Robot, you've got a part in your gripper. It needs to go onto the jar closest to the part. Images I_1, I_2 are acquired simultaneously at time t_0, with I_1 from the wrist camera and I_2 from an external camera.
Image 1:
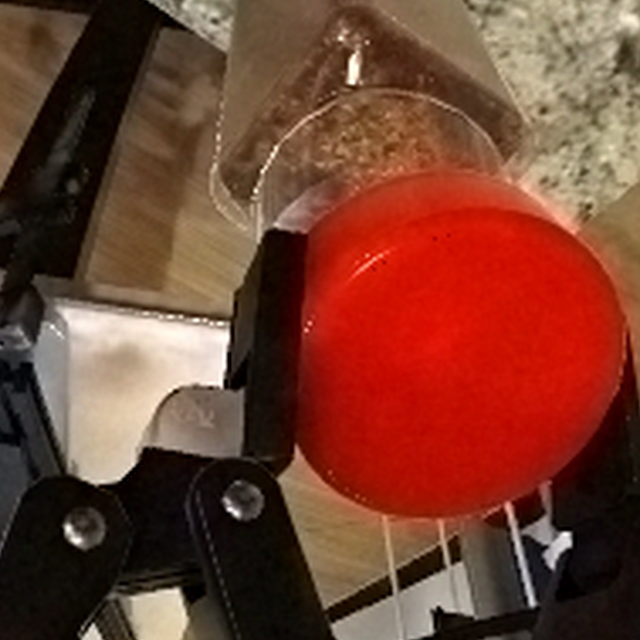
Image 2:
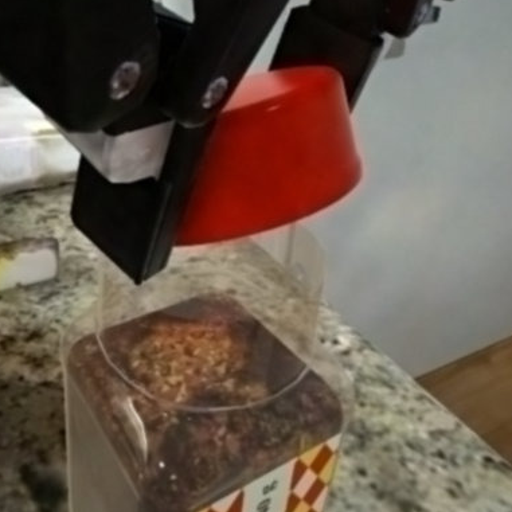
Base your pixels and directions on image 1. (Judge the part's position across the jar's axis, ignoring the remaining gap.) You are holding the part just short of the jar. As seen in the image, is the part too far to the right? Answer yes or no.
Yes
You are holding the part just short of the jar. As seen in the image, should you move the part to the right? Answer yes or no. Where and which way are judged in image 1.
No
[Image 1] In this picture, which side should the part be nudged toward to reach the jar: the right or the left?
It should be nudged toward the left.
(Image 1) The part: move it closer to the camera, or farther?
Closer
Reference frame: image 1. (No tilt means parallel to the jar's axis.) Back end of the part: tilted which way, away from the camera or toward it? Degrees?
Toward the camera, 18.1°
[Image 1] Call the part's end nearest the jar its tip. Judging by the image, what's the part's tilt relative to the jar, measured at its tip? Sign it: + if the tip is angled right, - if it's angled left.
-8.7°
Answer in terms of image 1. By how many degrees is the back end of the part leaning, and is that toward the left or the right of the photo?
8.7°, toward the right.
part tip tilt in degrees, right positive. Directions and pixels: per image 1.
-8.7
